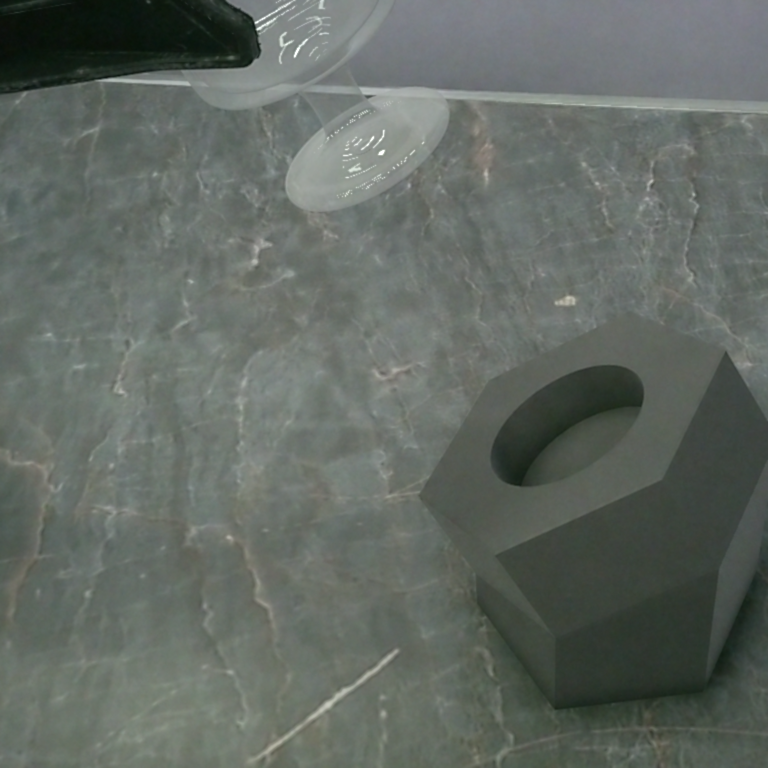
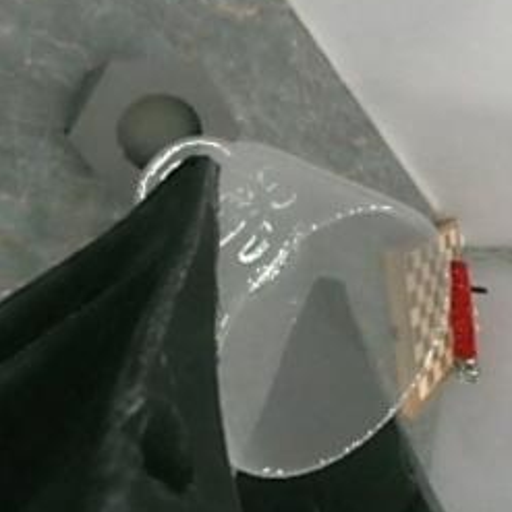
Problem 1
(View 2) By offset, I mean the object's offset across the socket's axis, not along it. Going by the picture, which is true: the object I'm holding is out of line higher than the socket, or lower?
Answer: lower
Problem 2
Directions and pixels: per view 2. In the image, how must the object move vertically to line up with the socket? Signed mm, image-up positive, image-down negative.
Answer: +5.2 mm
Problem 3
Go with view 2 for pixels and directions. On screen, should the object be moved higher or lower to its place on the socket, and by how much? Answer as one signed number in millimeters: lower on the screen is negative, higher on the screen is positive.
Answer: +5.2 mm
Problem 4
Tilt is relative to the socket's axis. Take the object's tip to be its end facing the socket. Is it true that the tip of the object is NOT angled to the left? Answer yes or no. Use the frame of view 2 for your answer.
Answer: no
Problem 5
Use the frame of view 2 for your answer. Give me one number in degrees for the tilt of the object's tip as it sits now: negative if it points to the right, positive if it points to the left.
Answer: +6.1°
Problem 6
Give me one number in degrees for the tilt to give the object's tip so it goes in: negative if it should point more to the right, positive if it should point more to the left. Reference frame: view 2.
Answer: -6.1°
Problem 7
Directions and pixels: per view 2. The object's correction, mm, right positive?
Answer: -3.7 mm
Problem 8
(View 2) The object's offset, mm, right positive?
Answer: 3.7 mm
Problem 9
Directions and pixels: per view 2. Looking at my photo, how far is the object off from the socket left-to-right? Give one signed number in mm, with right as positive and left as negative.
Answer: +3.7 mm
